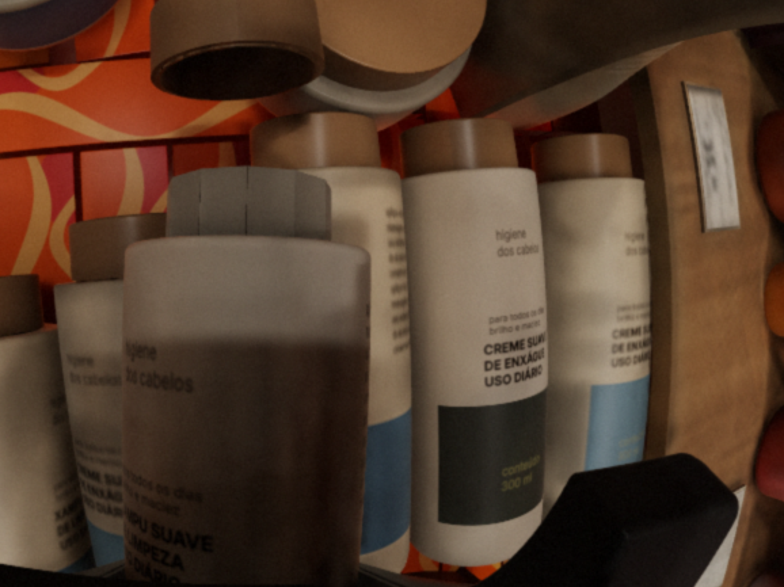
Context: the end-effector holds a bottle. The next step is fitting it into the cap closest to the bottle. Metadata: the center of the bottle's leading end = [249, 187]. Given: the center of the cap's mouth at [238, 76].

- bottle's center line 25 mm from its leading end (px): [247, 290]
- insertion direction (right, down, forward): [-0.08, -1.00, 0.01]
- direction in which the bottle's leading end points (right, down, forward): [0.02, -1.00, 0.10]
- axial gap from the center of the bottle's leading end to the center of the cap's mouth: 30.5 mm
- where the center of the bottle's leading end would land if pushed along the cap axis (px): [240, 68]
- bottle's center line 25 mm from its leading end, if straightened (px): [257, 290]
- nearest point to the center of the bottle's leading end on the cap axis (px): [247, 190]

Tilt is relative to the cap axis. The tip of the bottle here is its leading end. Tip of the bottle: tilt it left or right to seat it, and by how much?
Left by 6°

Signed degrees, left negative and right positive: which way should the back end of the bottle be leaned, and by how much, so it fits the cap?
+6°

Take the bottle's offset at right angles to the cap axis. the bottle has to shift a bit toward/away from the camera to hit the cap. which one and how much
away, 5.9 mm

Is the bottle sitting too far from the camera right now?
No

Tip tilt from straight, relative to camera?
5° away from the camera.

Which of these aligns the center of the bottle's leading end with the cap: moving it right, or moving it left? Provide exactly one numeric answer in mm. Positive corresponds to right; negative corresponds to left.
-0.6
